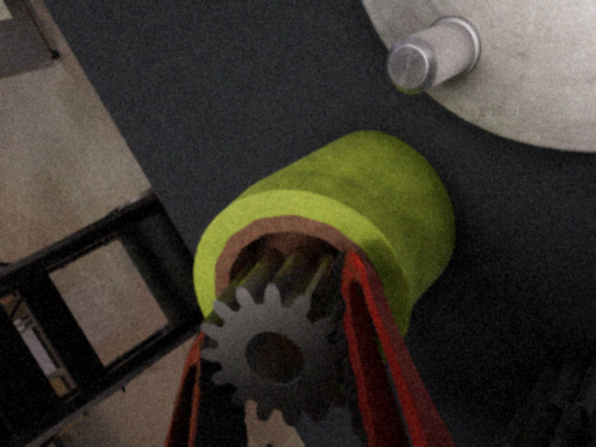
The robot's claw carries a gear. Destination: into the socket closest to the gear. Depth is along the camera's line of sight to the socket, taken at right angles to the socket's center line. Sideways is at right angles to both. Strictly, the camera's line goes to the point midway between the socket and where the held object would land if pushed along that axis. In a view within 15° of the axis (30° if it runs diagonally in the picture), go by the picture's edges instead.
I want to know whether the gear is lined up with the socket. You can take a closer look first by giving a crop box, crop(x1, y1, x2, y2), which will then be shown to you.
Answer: crop(140, 140, 430, 430)
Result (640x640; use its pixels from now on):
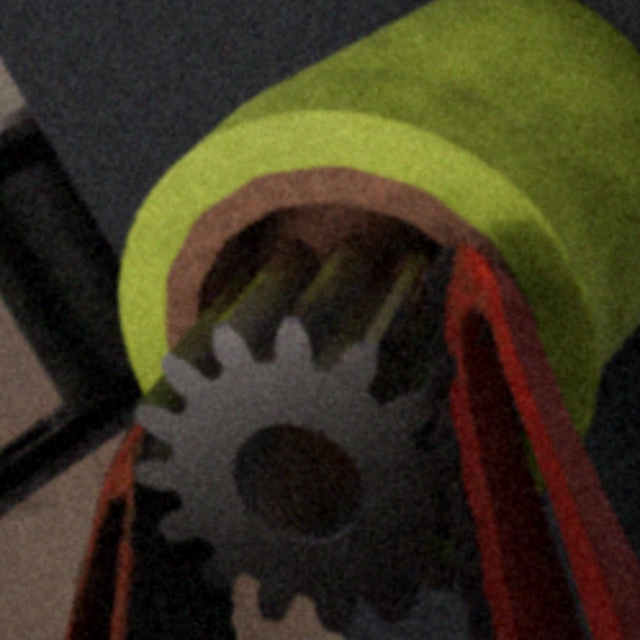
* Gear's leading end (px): (358, 376)
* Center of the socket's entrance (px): (345, 348)
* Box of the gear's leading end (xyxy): [214, 231, 512, 507]
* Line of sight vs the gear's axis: 34°
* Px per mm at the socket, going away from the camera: 6.1
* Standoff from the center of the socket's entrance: 1.6 mm
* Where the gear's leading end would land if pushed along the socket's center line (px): (361, 369)

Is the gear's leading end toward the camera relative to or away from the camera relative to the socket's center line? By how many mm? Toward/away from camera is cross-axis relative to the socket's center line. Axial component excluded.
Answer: 1.9 mm away

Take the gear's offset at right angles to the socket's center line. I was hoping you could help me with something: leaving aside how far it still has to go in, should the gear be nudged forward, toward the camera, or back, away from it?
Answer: forward

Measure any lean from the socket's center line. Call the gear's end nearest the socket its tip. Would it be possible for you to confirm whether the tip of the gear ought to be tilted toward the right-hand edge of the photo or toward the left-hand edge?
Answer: It ought to be tilted toward the left-hand edge.

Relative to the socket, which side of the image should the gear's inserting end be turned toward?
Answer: Left

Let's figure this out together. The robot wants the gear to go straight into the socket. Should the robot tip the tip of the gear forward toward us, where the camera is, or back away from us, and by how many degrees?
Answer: Forward toward us, 2 degrees.
